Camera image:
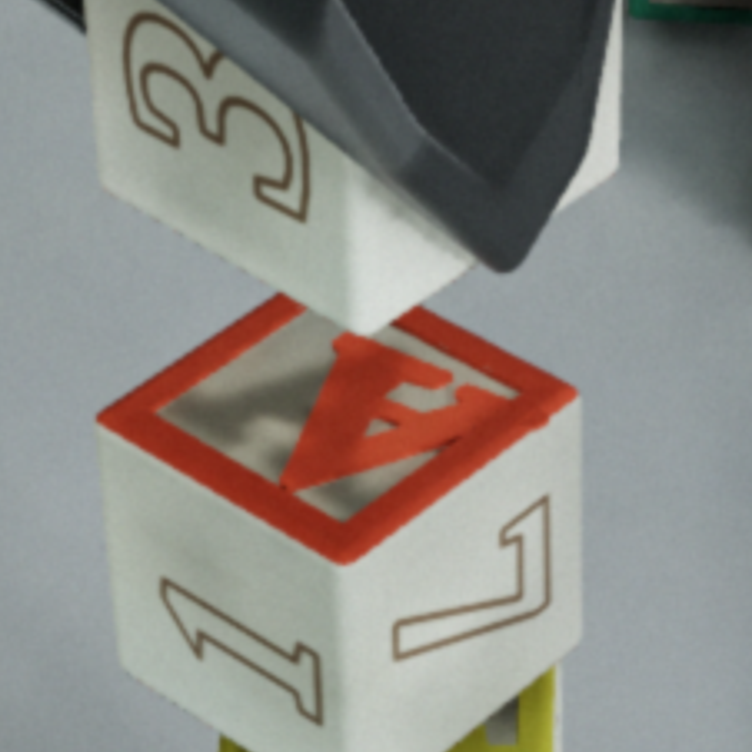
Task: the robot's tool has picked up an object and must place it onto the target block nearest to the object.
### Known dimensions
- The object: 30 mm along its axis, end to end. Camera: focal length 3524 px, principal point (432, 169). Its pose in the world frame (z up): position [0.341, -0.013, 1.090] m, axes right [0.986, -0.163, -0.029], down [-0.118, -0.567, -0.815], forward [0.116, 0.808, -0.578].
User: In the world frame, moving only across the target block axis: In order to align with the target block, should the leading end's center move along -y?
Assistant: No
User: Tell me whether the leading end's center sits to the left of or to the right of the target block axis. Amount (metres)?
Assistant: Right, 0.0028 m
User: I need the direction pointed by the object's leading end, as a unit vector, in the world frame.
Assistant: [-0.01, 0.00, -1.00]
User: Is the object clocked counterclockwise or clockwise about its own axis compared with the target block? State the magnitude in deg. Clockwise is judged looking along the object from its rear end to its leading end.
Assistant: Clockwise, 0.8°
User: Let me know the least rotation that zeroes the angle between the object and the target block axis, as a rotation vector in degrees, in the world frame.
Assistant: [0, -1, 0]
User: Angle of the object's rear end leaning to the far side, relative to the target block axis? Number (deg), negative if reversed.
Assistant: -0.1
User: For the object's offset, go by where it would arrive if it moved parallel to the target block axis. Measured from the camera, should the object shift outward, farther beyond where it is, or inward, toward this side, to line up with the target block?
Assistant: Outward
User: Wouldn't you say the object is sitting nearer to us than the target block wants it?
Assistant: Yes
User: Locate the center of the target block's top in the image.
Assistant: (337, 400)
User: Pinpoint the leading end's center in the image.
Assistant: (359, 183)
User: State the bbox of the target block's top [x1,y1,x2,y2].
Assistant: [85, 249, 590, 569]
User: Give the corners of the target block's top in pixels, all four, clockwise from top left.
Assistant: (85, 412), (331, 249), (590, 387), (344, 569)
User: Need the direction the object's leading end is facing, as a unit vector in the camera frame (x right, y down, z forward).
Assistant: [0.02, 0.81, 0.58]
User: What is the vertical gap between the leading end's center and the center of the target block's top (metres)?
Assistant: 0.0263 m
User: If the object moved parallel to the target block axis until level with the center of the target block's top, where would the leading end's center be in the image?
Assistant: (372, 438)
